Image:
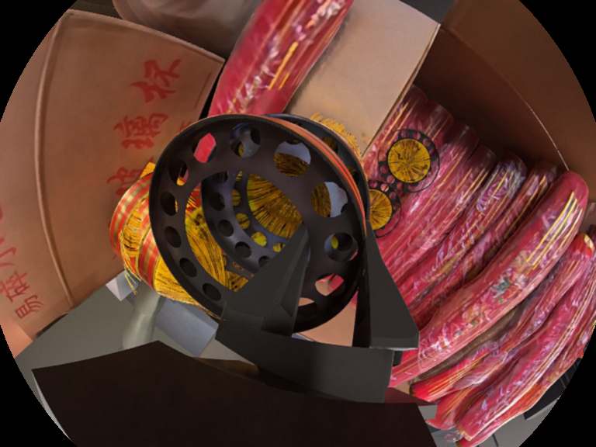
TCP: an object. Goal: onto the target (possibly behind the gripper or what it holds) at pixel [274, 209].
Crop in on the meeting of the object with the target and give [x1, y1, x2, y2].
[130, 70, 480, 420]
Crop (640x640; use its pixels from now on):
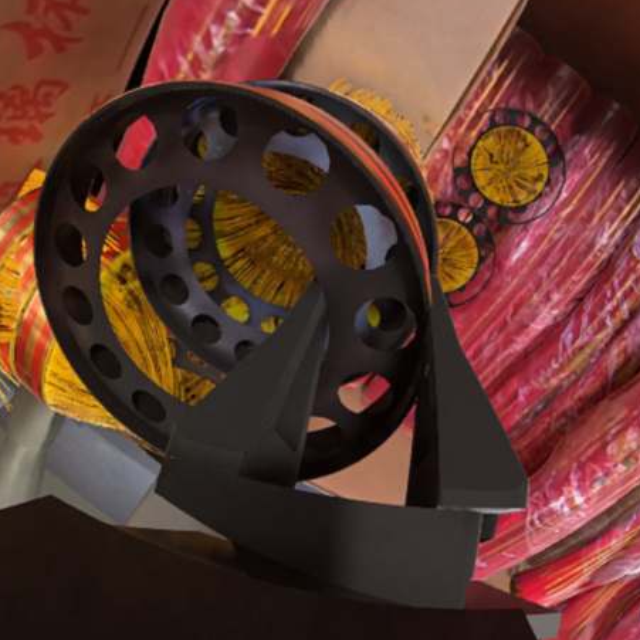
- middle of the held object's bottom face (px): (224, 291)
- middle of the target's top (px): (263, 255)
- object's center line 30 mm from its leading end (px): (189, 325)
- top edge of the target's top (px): (259, 79)
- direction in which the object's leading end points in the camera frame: [0.24, -0.39, 0.89]
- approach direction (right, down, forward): [0.24, -0.37, 0.89]
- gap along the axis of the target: 33.9 mm
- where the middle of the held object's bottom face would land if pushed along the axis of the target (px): (253, 263)
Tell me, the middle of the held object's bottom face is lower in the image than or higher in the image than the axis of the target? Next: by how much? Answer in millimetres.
lower, 5.0 mm
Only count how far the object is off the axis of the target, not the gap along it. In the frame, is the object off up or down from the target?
down
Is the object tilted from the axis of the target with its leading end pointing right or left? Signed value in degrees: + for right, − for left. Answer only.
0
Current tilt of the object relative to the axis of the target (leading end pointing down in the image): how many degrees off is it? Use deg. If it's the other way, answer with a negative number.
-1
